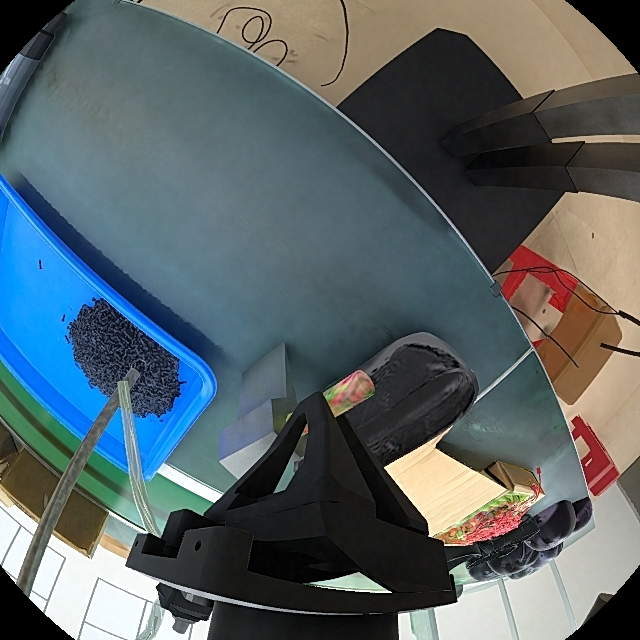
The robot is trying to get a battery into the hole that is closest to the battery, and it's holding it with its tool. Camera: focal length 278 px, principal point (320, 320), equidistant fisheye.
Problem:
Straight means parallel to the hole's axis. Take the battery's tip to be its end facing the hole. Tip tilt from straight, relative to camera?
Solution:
4° away from the camera.
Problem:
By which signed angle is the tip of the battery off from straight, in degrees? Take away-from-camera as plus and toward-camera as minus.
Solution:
+4°
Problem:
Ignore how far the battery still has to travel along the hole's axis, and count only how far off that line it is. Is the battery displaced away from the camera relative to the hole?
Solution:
No
